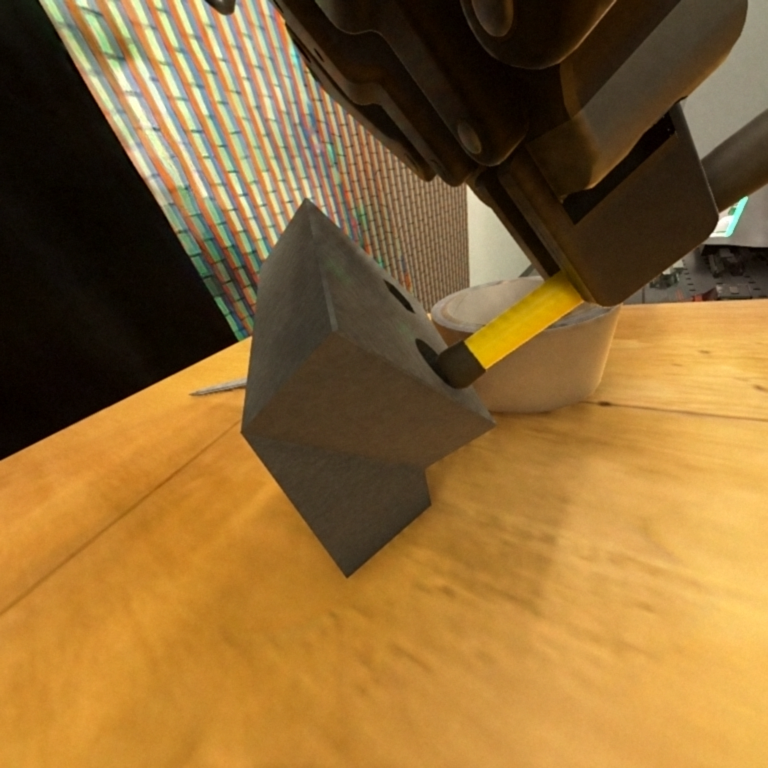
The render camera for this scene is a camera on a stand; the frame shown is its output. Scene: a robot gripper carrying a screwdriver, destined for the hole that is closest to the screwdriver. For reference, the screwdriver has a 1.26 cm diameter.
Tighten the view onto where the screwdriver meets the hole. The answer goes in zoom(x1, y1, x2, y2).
zoom(380, 220, 600, 440)
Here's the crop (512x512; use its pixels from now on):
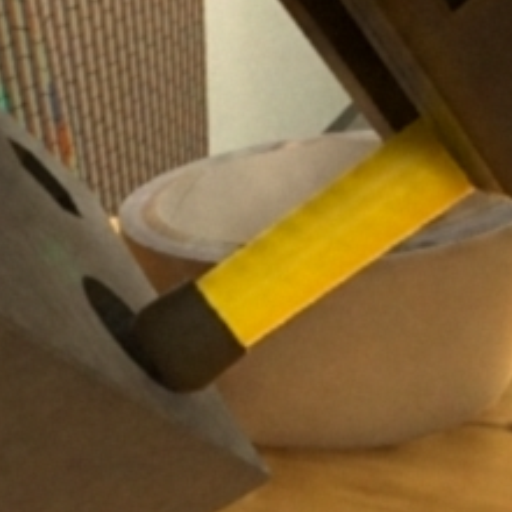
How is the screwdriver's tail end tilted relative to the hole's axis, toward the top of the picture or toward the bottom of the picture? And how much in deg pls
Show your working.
Leading end at (158, 359)
30 mm back along its center line: (392, 191)
If it were straight, that would be at (391, 181)
The difference has a component of 9.4 px toward the bottom of the picture
At about 9.71 px/mm, that's 9.4 / 9.71 = 1.0 mm
Its tail end leans asin(1.0 / 30) = 2° that way, so its leading end points toward the top of the picture
Final answer: down, 2 degrees
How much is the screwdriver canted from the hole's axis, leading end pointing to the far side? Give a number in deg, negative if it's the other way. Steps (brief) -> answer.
If it were straight, the screwdriver would be seen about 78° from end-on
It's seen about 82° from end-on
Its tail end leans 82 - 78 = 4° to the far side, so its leading end points to the near side
Final answer: -4
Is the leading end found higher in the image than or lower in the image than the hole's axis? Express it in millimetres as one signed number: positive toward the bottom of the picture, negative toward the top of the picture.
4.5
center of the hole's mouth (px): (132, 332)
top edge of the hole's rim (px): (85, 275)
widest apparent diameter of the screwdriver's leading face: 99 px
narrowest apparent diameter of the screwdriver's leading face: 13 px
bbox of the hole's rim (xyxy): [81, 275, 180, 393]
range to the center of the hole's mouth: 7.6 cm
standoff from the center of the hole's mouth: 0.6 mm
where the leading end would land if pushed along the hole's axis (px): (154, 361)
